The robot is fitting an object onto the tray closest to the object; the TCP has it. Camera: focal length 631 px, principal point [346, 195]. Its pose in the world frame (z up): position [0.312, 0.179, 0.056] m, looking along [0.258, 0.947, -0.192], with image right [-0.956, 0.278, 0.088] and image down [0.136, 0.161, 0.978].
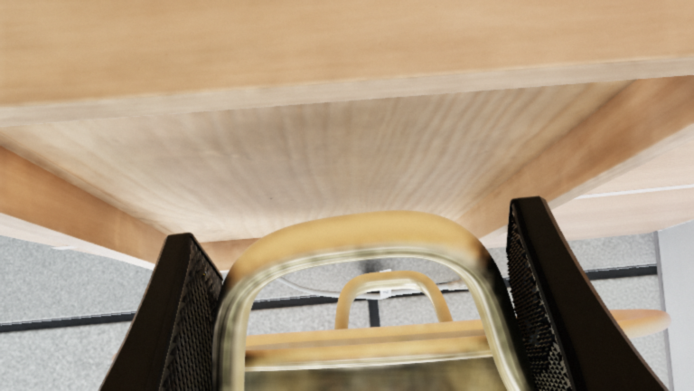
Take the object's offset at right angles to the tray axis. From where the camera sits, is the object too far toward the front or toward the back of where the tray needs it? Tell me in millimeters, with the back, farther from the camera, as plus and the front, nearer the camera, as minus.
+5.4 mm
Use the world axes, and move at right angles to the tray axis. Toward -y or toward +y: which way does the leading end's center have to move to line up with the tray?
-y
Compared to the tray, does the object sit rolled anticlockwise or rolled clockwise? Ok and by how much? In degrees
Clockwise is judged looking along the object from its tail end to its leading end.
7° anticlockwise
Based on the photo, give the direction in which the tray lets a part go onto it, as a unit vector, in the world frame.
[0.00, 0.00, -1.00]
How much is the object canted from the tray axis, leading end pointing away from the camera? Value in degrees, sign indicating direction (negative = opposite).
-1
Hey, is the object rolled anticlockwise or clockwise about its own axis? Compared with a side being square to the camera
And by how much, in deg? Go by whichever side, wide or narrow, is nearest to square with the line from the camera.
2° anticlockwise
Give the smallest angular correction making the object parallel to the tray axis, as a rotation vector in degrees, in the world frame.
[1, -1, 0]
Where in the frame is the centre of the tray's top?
[321, 228]
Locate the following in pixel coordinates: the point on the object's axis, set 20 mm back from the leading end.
[382, 315]
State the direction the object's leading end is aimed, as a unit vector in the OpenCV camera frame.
[-0.08, -0.98, 0.18]
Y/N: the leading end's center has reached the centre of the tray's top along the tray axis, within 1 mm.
No
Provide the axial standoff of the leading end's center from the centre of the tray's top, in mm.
10.0
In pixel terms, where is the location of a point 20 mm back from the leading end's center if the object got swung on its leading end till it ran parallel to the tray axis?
[383, 315]
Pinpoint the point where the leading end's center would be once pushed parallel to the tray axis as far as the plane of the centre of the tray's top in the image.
[374, 225]
